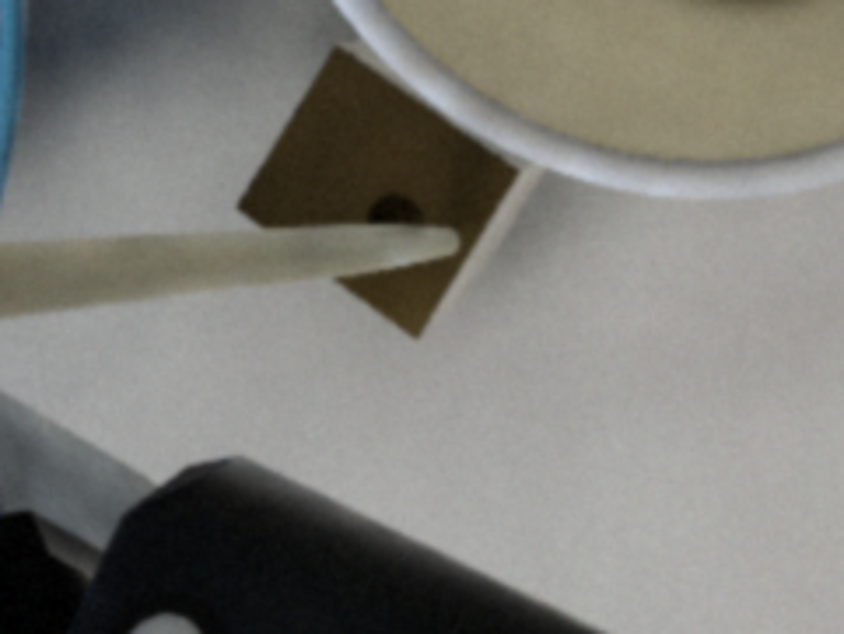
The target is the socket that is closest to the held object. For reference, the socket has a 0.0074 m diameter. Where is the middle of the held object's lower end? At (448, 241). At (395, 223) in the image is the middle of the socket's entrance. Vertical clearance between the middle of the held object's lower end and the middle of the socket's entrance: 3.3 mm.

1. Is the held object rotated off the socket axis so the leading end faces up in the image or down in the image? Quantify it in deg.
5 degrees down

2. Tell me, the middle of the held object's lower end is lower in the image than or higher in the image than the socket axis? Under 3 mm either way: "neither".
neither

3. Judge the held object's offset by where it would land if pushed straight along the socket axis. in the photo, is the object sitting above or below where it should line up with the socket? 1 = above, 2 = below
2

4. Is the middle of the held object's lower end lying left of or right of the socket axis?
right

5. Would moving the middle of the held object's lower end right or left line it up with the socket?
left

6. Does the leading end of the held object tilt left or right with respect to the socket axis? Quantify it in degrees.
3 degrees right

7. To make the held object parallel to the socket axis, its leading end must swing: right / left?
left
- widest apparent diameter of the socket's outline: 61 px
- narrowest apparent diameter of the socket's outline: 56 px
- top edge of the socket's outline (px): (394, 193)
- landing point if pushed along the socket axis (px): (452, 238)
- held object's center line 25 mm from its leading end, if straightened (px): (413, 265)
